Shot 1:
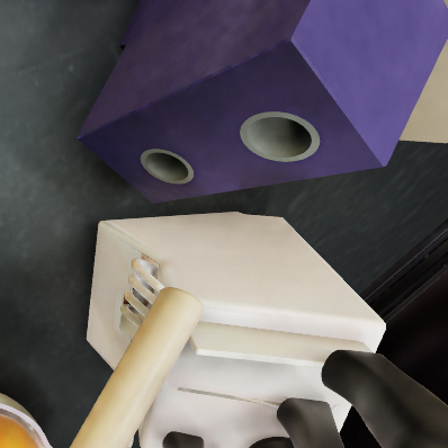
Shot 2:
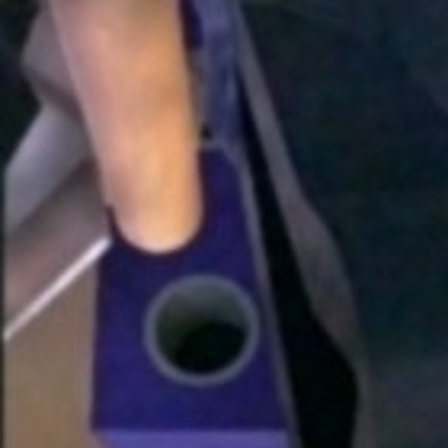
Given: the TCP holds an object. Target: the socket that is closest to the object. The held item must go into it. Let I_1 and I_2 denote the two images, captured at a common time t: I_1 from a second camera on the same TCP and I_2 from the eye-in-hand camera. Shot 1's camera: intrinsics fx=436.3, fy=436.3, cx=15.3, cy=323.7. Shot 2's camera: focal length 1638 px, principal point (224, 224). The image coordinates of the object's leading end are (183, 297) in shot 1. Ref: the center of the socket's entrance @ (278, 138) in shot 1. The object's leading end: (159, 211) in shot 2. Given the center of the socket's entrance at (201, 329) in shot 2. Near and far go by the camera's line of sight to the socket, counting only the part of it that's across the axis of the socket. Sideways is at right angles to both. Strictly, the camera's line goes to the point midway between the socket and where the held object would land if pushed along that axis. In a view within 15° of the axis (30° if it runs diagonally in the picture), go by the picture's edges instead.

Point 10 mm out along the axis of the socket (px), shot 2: (196, 317)
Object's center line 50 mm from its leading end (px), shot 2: (133, 106)
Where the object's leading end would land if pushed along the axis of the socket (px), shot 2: (196, 295)
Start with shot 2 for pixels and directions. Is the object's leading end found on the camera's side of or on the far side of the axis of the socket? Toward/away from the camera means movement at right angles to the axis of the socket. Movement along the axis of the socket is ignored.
Far side
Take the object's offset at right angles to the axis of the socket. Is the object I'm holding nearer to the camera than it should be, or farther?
It's farther than it should be.
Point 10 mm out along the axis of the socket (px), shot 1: (264, 165)
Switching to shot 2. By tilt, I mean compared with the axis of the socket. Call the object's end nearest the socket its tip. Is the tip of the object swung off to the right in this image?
No.
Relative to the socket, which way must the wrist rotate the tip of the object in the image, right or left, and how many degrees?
Right, 3 degrees
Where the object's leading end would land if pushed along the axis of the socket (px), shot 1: (260, 145)
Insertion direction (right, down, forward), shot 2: [0.09, 0.29, 0.95]
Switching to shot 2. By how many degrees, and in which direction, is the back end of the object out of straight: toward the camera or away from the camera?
2°, toward the camera
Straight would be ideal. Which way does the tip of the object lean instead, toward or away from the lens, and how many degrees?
Away from the lens, 2°
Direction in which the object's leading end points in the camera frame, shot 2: [0.03, 0.28, 0.96]
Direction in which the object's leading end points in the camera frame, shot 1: [0.51, -0.85, 0.10]
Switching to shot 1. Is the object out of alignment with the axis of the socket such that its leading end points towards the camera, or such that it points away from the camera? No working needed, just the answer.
Away
